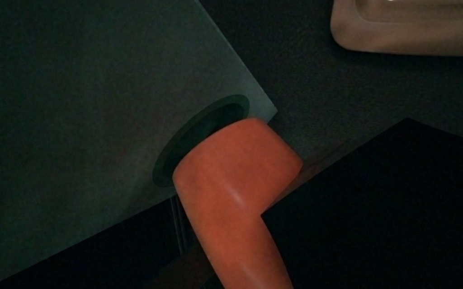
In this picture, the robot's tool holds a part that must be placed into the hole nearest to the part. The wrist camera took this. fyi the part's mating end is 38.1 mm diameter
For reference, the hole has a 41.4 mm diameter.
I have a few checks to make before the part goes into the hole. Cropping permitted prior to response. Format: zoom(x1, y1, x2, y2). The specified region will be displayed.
zoom(70, 0, 350, 280)
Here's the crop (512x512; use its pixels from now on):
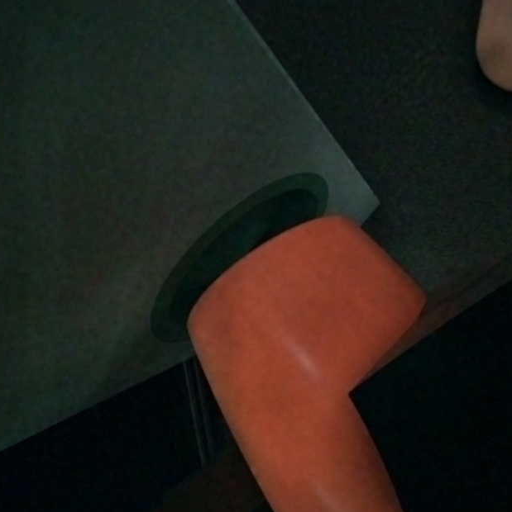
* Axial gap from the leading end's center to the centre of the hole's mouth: 8.2 mm
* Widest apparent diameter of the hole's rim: 193 px
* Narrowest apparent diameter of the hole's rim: 70 px
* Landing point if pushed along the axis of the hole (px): (248, 252)
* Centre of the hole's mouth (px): (253, 265)
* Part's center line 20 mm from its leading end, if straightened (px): (354, 358)
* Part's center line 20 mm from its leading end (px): (339, 372)

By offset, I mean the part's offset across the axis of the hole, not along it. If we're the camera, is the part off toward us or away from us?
toward us

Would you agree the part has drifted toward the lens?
Yes
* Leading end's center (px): (276, 280)
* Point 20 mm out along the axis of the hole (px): (317, 330)
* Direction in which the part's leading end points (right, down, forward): [-0.56, -0.77, 0.31]

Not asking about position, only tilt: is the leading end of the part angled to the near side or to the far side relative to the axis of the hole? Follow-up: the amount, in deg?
Far side, 3°

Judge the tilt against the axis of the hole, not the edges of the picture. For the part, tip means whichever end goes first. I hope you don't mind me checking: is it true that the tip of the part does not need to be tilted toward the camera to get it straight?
No

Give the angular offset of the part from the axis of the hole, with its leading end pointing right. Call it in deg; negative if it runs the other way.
10
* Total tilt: 10°
